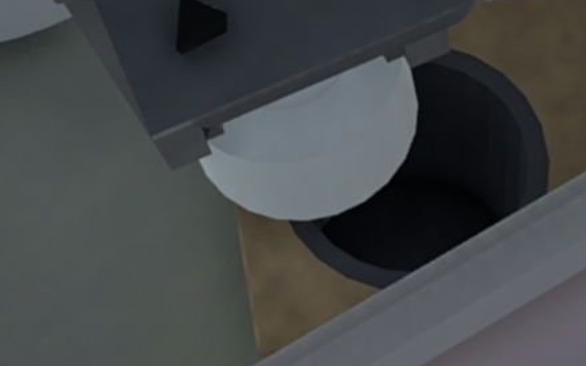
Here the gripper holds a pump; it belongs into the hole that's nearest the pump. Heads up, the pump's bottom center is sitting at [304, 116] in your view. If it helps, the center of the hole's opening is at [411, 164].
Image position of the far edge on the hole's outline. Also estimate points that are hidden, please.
[403, 61]

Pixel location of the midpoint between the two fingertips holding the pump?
[282, 45]

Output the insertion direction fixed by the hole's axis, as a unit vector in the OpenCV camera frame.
[0.07, 0.50, 0.86]

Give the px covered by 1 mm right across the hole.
8.7

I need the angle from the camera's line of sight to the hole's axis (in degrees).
27

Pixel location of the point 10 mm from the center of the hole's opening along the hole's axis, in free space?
[410, 124]

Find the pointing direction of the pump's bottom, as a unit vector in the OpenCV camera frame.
[0.17, 0.49, 0.86]

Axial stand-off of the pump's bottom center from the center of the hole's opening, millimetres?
18 mm

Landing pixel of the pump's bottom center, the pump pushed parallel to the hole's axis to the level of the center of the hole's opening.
[312, 190]

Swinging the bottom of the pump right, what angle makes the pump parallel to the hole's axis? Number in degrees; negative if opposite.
-5

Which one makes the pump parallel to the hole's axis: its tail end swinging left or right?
right

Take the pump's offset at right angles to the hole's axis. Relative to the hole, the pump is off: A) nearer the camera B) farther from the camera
A

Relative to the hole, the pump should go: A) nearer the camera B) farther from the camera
B
